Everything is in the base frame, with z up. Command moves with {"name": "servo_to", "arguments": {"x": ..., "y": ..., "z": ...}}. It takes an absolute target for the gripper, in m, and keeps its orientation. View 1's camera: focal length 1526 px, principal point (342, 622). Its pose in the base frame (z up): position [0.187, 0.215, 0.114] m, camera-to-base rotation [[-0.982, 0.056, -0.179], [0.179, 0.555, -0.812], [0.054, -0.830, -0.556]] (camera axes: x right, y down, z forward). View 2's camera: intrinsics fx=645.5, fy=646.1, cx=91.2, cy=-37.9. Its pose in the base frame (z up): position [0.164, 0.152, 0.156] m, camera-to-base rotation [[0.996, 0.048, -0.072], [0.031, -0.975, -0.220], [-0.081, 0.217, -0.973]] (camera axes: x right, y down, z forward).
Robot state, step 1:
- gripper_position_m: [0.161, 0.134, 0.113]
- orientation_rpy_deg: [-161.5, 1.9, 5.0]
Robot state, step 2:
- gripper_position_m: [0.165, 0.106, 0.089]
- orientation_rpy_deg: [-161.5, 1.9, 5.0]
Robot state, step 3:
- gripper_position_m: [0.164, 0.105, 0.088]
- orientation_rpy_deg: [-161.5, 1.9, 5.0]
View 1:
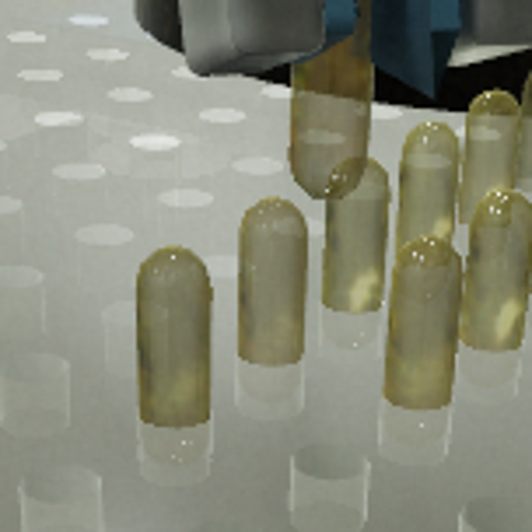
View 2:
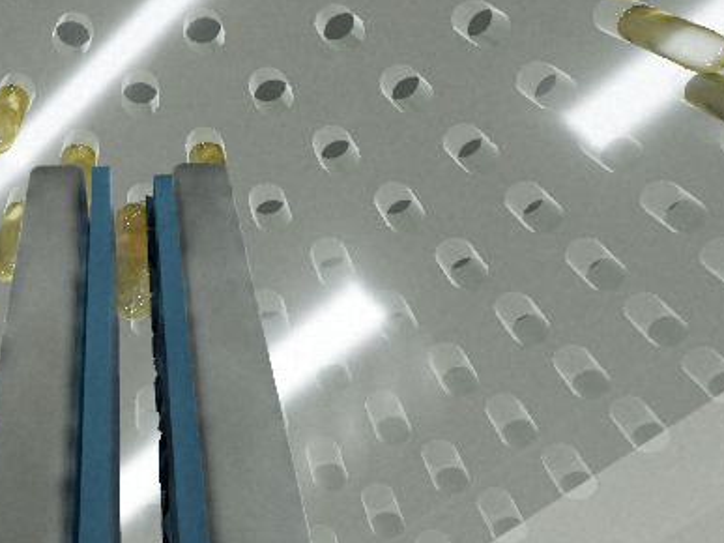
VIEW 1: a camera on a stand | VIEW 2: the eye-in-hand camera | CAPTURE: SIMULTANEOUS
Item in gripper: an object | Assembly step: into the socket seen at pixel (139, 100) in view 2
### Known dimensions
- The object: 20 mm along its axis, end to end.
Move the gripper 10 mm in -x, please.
{"name": "servo_to", "arguments": {"x": 0.154, "y": 0.105, "z": 0.088}}
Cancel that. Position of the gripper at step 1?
[0.161, 0.134, 0.113]
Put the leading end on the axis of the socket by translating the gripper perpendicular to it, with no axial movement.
{"name": "servo_to", "arguments": {"x": 0.164, "y": 0.114, "z": 0.088}}
